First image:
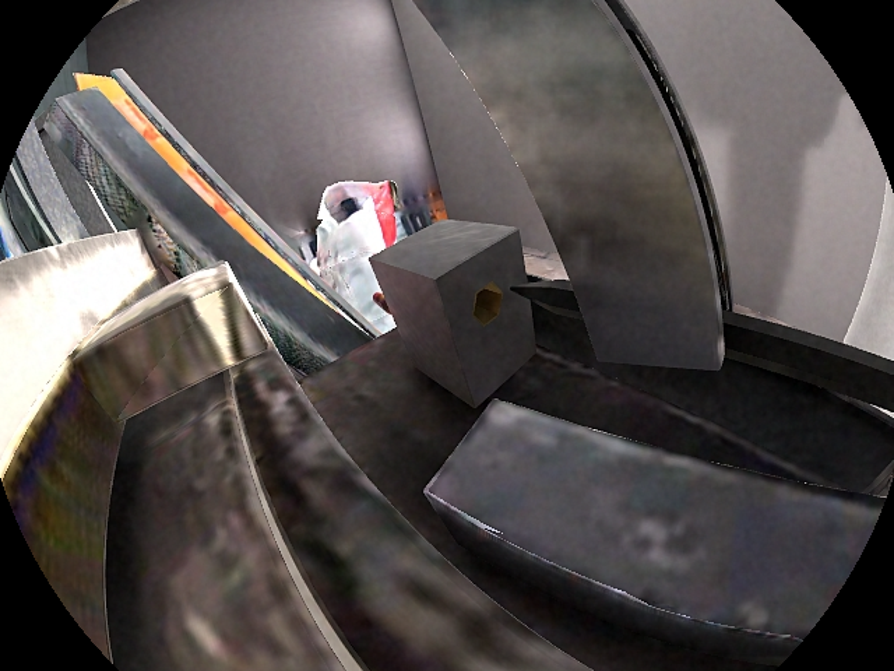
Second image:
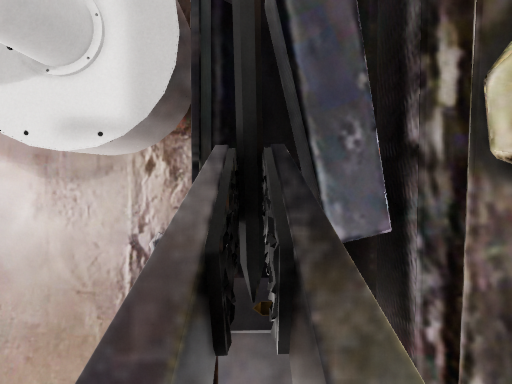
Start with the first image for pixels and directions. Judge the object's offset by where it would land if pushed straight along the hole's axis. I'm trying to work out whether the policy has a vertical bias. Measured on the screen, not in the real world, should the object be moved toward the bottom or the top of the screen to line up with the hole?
Bottom
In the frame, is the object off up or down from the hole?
up
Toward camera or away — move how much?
2 mm toward the camera.
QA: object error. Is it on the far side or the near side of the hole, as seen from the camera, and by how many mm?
Far side, 2 mm
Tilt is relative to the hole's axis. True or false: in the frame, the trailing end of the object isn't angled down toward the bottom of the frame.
True
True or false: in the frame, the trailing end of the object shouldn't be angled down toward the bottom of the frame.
False
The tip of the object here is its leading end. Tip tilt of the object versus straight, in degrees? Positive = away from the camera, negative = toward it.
+2.0°
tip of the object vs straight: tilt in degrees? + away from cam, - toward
+2.0°
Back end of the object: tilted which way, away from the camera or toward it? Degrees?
Toward the camera, 2.0°
